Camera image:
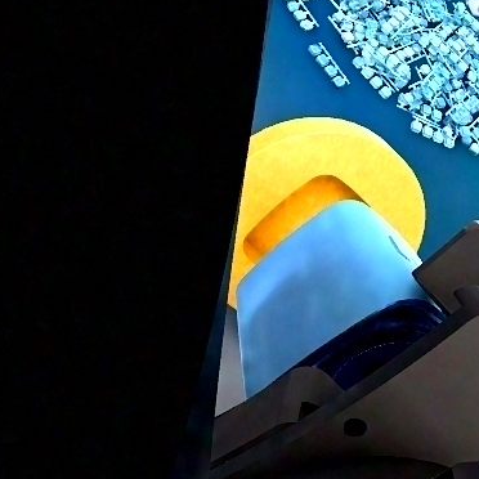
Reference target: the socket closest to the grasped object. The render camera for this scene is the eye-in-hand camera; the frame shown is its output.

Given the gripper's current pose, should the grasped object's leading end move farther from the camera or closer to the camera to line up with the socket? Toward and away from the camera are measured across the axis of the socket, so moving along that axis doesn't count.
Farther

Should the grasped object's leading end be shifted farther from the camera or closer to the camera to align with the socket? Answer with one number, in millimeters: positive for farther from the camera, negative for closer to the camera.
27.5

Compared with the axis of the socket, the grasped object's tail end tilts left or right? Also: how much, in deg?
Left, 1°

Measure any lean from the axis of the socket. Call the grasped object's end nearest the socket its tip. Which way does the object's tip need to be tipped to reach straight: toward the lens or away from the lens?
Toward the lens, by 2°.

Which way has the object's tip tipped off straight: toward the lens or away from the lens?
Away from the lens, by 2°.

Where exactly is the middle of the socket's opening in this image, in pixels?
(318, 242)

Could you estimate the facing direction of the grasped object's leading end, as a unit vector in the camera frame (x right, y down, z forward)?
[-0.17, -0.39, 0.90]

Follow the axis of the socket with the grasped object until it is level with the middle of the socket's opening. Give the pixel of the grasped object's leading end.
(303, 208)

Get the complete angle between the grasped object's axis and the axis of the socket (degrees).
2°
